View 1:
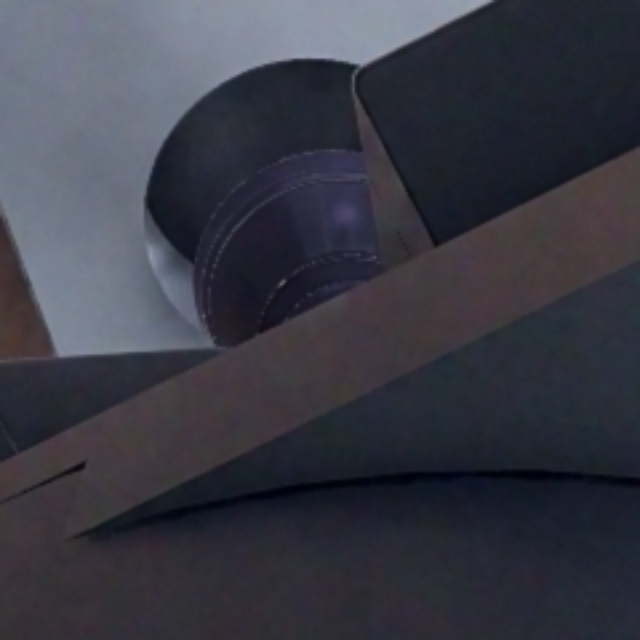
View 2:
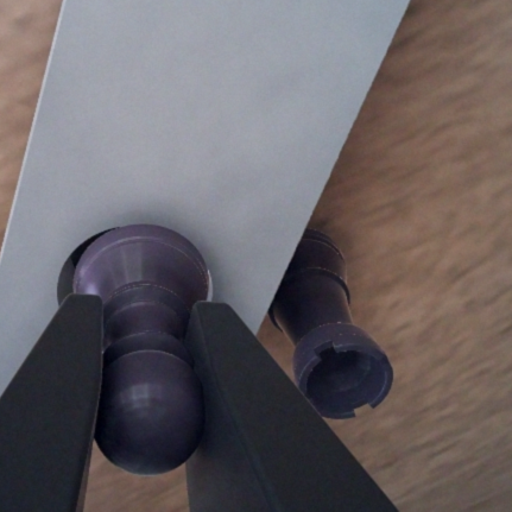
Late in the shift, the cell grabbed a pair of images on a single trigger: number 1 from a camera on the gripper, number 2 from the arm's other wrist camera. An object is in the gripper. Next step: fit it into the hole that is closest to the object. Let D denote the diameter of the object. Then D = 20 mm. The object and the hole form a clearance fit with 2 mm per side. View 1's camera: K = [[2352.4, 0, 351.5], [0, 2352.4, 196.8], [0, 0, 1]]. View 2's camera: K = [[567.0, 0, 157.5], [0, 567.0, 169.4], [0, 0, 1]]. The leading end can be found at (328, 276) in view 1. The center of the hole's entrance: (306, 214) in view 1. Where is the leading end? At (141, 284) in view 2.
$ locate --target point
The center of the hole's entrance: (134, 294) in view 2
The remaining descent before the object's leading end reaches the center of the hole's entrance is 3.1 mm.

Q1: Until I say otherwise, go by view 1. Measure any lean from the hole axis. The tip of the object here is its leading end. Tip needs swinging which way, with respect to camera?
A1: Away from the camera.
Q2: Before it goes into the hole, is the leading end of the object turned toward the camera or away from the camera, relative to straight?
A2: toward
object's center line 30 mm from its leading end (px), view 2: (149, 442)
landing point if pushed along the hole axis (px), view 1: (323, 261)
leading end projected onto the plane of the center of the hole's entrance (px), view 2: (141, 273)
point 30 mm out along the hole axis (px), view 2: (132, 456)
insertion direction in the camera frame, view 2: [-0.03, -0.37, 0.93]
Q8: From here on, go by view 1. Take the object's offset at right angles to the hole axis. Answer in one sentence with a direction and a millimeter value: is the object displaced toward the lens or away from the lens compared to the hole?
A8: It is displaced 4 mm away from the lens.
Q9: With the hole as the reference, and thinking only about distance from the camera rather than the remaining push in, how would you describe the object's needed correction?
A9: Closer to the camera
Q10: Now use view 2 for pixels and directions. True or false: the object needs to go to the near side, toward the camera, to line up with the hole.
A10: False
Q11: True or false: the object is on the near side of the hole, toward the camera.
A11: True
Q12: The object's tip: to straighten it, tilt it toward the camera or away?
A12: Toward, by 2.8°.
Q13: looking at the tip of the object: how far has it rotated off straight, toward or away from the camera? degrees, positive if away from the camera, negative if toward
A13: +2.8°
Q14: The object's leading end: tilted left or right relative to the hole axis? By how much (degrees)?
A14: left, 1.4 degrees
